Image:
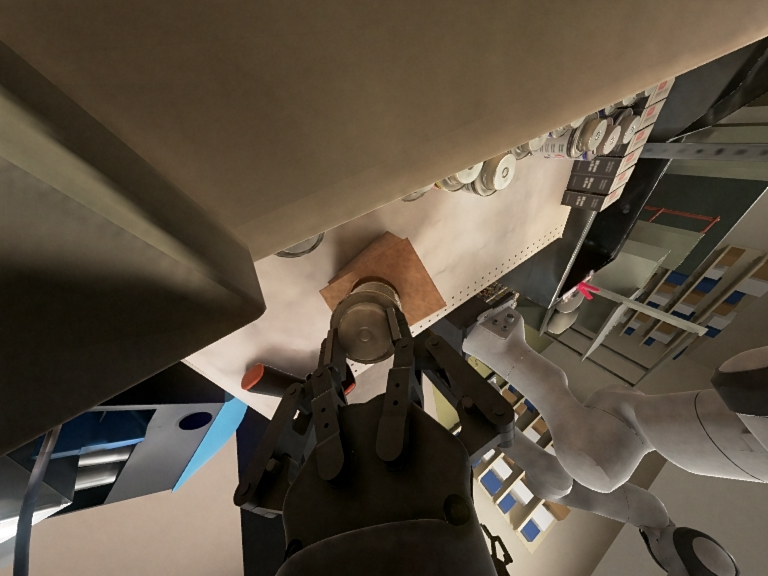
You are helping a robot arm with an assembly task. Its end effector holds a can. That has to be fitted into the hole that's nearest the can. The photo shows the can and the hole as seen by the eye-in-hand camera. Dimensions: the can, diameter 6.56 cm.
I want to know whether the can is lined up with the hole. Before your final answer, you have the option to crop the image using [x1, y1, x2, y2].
[330, 250, 460, 380]
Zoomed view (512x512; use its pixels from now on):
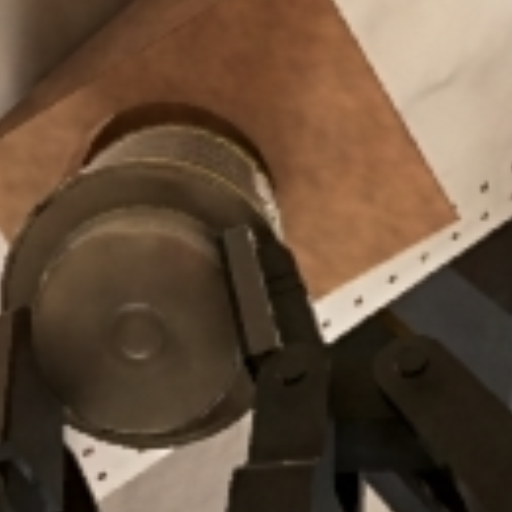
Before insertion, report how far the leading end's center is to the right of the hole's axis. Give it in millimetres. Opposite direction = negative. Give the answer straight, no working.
3
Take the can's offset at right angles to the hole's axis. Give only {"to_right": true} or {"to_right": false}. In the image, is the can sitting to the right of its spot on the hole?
{"to_right": true}
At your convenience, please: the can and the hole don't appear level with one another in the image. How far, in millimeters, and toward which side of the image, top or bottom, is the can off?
Toward the bottom, 4 mm
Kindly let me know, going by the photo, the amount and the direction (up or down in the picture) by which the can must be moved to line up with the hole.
Up, 4 mm
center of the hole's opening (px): [167, 212]
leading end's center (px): [174, 230]
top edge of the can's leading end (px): [174, 123]
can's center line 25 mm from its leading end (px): [167, 249]
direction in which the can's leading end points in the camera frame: [0.04, -0.13, 0.99]
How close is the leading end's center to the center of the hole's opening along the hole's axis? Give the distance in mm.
Hard to tell when looking along the axis: about 1 to 30 mm. A side view would settle it.
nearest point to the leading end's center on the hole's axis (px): [165, 216]
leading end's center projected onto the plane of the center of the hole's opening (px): [176, 226]
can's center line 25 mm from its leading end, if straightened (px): [167, 249]
